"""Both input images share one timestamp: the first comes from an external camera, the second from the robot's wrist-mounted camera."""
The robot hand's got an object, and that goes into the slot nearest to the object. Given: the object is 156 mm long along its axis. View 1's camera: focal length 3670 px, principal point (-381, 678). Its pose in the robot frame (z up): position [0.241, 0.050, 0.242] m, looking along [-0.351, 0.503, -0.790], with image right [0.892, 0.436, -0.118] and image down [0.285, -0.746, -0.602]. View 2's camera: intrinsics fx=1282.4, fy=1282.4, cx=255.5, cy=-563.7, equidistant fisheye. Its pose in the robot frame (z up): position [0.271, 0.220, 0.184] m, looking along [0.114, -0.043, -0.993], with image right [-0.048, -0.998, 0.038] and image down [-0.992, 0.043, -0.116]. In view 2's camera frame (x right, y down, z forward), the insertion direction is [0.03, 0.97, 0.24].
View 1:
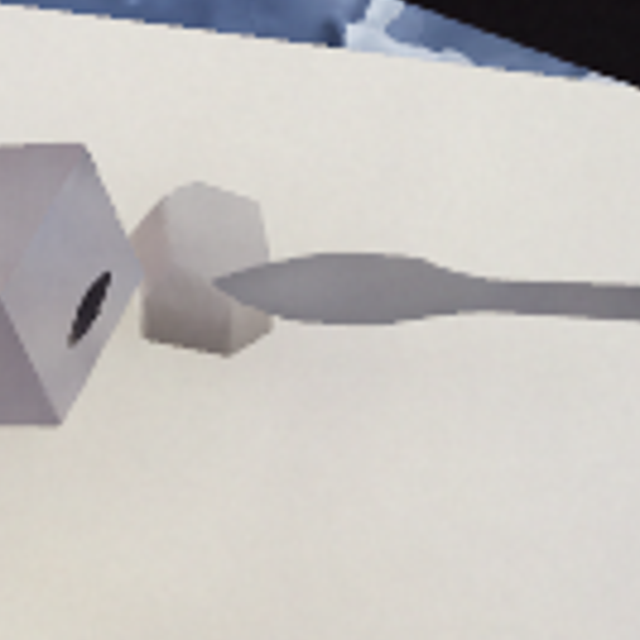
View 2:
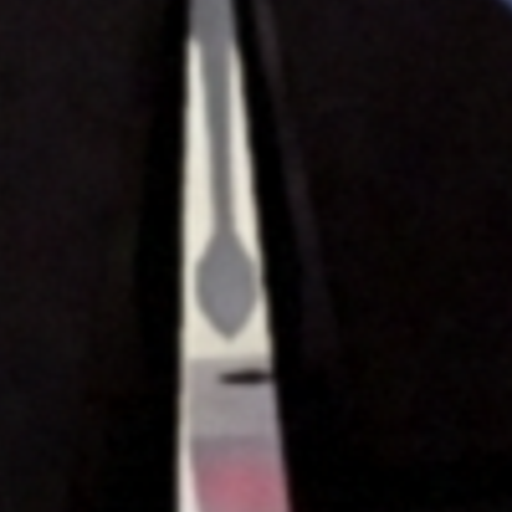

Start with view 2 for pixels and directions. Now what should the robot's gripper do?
Tilt the object's tail end 4.3 degrees nearer to the camera, pivoting on its leading end. Shift the object 2 mm to the right and 1 mm further from the camera. Then push it straight in.
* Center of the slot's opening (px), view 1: (89, 308)
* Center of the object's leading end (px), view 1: (212, 281)
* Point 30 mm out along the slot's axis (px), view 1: (471, 304)
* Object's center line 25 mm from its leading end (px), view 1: (545, 300)
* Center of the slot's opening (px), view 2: (249, 377)
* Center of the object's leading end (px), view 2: (229, 341)
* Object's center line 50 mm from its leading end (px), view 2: (214, 28)
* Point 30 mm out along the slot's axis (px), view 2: (239, 235)
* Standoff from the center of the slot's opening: 10 mm
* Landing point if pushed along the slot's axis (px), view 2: (233, 382)
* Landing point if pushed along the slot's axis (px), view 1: (96, 282)

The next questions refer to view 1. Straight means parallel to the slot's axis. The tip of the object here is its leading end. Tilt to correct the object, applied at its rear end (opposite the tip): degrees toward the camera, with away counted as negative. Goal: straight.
2.3°
